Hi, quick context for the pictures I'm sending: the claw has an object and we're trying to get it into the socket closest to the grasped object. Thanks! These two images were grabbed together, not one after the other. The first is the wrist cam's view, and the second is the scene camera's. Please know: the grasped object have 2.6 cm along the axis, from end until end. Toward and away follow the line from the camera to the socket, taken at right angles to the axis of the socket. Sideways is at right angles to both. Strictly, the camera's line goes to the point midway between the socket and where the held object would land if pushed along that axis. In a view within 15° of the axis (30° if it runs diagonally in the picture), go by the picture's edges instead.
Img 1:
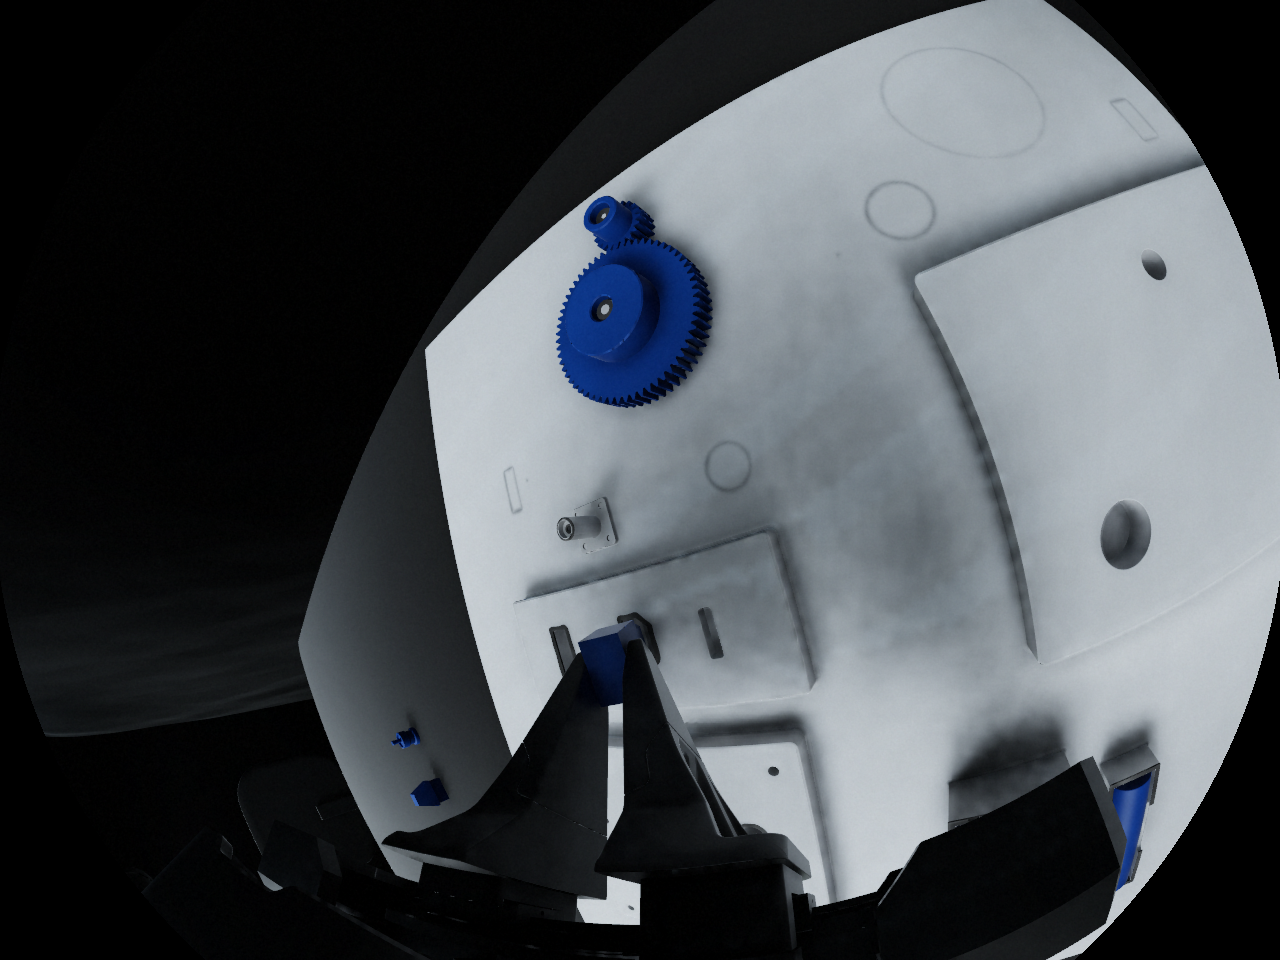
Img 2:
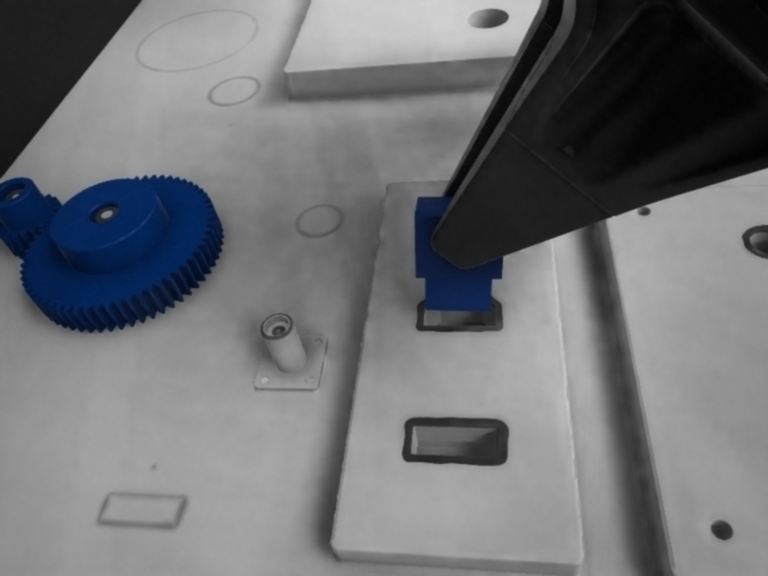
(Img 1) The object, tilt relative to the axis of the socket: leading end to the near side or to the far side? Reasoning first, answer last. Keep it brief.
Leading end at (634, 645)
20 mm back along its center line: (615, 664)
If it were straight, that would be at (595, 664)
The difference has a component of 15.0 px to the near side
At about 2.41 px/mm, that's 15.0 / 2.41 = 6.2 mm
Its tail end leans asin(6.2 / 20) = 18° that way, so its leading end points to the far side
Final answer: far side
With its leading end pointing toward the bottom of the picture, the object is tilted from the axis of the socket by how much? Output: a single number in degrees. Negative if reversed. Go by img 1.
-7
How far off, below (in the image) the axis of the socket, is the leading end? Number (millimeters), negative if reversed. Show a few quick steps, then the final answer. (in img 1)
Leading end at (634, 645), socket at (639, 644)
Gap along the axis ≈ 3.2 mm
Pushed straight in, it lands at (639, 643)
Its miss has a component of 0.8 px toward the top of the picture
Scale that way ≈ 2.89 px/mm
Offset = 0.8 / 2.89 = 0.3 mm
Final answer: -0.3
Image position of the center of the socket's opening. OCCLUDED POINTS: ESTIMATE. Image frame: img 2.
(459, 310)
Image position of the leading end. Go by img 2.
(458, 302)
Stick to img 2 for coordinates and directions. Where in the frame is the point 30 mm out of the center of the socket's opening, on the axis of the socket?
(453, 226)
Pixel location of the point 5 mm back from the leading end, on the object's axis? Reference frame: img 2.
(458, 285)
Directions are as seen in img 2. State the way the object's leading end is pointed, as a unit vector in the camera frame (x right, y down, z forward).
[0.04, 0.87, 0.49]
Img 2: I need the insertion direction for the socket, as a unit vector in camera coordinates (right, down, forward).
[0.13, 0.66, 0.74]
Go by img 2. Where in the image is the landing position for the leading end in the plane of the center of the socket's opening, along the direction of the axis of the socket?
(458, 310)
